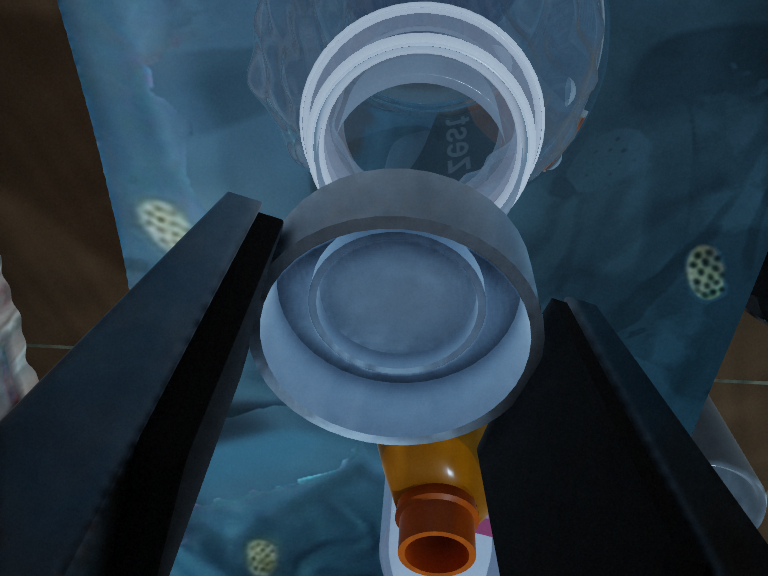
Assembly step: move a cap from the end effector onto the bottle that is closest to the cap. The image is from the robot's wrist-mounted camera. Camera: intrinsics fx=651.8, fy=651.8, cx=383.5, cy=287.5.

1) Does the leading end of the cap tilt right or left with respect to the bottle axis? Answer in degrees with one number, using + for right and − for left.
-1
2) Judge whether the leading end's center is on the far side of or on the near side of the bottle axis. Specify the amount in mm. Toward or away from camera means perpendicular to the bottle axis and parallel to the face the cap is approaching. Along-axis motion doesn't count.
8 mm to the far side
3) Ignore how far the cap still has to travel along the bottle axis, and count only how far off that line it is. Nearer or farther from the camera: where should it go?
nearer
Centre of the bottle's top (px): [418, 171]
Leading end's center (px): [398, 285]
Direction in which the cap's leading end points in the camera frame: [0.06, -0.58, 0.81]
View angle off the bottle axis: 25°
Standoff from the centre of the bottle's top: 17 mm
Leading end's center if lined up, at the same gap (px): [414, 232]
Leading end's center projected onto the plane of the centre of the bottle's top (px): [403, 219]
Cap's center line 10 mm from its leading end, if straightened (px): [394, 333]
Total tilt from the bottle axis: 1°
